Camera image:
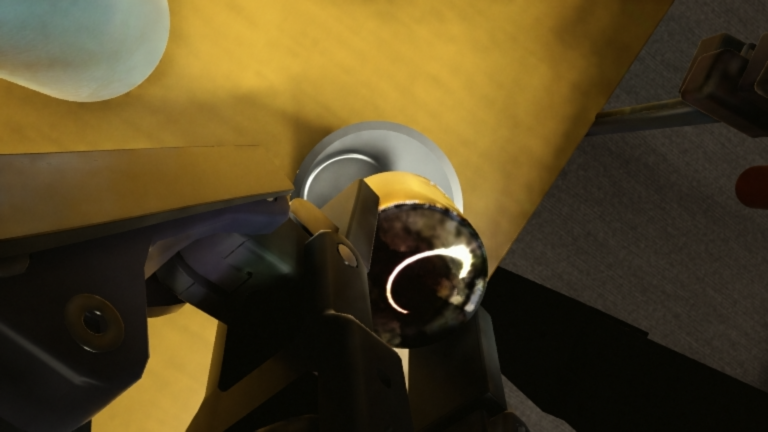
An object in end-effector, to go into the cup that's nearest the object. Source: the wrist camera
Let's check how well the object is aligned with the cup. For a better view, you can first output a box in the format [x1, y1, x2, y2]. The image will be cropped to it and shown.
[240, 70, 550, 380]
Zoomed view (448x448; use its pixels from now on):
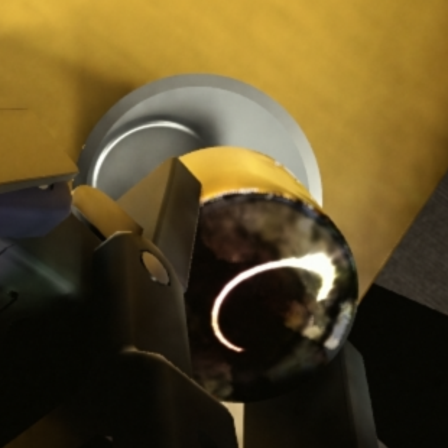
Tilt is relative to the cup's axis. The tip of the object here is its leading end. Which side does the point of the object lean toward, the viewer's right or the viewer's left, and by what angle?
The viewer's right, 2°
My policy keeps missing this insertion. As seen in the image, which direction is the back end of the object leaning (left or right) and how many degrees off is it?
Left, 2 degrees
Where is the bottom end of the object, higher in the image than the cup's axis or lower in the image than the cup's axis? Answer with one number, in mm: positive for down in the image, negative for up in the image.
6.0
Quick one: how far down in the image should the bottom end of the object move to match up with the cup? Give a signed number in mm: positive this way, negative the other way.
-6.0
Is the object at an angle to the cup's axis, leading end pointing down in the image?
No
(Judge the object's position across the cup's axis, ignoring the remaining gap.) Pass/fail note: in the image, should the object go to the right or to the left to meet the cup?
To the right
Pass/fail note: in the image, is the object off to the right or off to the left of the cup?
Off to the left
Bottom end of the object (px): (221, 240)
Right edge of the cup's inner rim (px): (309, 200)
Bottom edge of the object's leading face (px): (217, 329)
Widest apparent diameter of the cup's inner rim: 226 px
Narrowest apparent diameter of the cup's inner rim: 222 px
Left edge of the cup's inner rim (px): (84, 201)
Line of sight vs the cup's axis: 9°
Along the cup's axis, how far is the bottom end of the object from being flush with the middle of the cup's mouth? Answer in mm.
Can't tell exactly when looking along the axis: about 27 to 48 mm. A look from the side would help.
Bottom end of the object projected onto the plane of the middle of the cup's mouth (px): (195, 227)
